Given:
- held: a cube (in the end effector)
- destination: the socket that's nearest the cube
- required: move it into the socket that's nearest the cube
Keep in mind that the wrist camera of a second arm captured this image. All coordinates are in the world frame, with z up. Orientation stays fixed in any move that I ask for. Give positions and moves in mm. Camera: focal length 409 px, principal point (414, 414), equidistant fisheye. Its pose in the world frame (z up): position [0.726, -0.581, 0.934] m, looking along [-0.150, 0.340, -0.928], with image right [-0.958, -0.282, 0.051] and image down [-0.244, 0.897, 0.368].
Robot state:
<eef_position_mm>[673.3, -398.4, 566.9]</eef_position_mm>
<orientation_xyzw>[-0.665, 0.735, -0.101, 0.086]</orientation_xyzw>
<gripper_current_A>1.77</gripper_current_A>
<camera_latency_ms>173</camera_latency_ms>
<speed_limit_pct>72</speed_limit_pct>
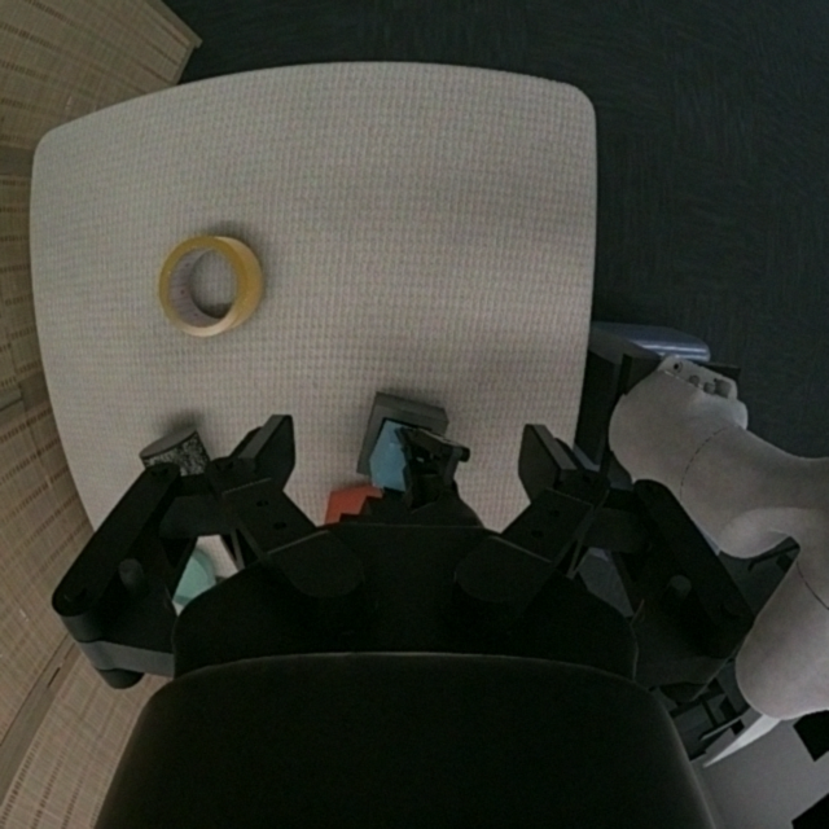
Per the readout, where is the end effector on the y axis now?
-398.4 mm
